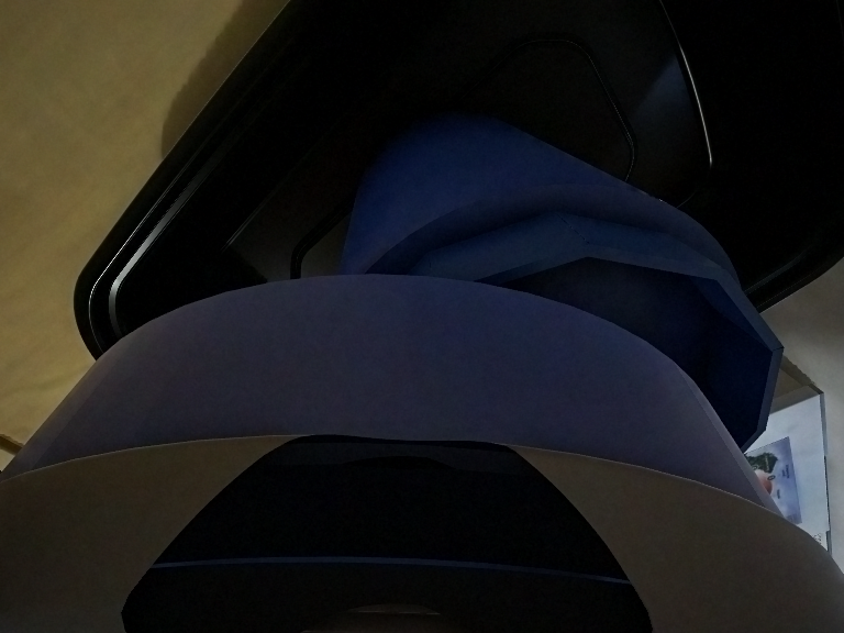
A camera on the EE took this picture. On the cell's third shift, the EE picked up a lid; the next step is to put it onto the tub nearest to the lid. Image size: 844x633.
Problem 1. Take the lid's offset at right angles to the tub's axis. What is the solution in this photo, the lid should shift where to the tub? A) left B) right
B
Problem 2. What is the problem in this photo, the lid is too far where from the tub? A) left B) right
A
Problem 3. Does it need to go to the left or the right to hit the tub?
right
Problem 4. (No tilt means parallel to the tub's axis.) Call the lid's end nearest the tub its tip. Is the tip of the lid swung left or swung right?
It's swung right.
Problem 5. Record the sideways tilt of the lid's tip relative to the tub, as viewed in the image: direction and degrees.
Right, 7°
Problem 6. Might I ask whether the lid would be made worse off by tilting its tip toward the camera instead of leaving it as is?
Yes
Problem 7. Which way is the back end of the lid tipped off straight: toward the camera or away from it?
The back end is tipped away from the camera.
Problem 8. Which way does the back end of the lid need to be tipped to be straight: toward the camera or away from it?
The back end needs to be tipped toward the camera.
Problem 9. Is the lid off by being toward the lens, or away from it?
Toward the lens, 6 mm.
